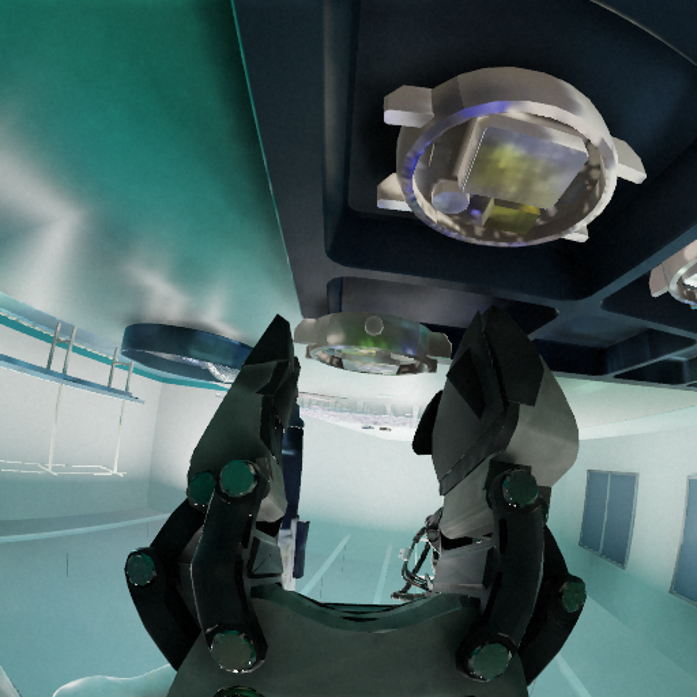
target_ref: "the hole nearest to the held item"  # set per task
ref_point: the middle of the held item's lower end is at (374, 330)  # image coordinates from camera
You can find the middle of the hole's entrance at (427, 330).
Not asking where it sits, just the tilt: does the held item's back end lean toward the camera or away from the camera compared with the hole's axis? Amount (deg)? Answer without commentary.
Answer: away, 0.6 deg
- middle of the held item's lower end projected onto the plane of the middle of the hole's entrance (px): (375, 319)
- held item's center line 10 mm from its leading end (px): (370, 363)
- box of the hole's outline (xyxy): [327, 274, 566, 362]
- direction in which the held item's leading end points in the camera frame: [0.13, -0.96, 0.24]
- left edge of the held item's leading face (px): (315, 325)
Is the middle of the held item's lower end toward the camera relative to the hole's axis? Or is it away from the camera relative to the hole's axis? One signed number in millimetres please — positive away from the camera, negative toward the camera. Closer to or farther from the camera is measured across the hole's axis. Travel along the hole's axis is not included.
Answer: -7.1
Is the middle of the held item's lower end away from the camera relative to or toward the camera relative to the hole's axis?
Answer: toward
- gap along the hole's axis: 3.5 mm
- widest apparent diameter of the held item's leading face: 121 px
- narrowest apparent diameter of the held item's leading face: 37 px
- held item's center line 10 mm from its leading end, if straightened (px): (371, 363)
